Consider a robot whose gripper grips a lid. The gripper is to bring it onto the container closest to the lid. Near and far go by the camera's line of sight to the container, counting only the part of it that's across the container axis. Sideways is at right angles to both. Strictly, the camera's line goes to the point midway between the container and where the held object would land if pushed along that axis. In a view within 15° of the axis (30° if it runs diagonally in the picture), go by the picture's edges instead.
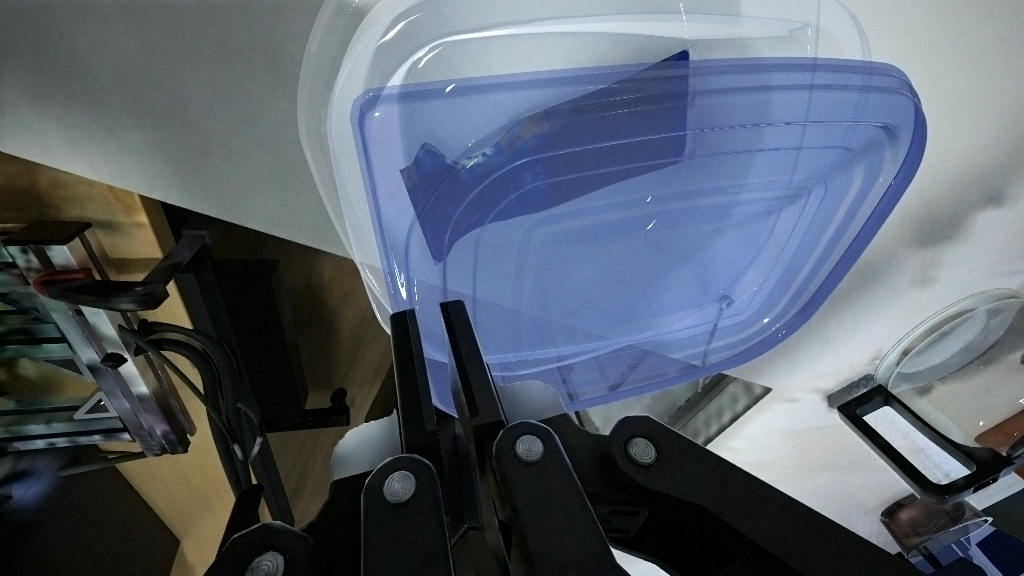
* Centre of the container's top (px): [614, 219]
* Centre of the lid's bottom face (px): [658, 276]
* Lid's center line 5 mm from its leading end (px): [667, 286]
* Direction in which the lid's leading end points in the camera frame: [-0.28, -0.63, 0.72]
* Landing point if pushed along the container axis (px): [644, 260]

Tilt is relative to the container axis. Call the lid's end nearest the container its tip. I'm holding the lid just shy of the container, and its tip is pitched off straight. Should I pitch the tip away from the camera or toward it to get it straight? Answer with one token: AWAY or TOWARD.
AWAY

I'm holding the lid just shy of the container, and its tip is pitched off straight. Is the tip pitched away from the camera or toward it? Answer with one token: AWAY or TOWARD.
TOWARD

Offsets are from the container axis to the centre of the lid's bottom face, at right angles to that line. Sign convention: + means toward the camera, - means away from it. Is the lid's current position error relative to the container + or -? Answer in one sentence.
The error is -.

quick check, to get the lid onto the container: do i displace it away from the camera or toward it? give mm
toward the camera, 21.7 mm

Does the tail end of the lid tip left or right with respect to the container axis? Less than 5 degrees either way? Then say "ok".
ok
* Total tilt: 6 degrees
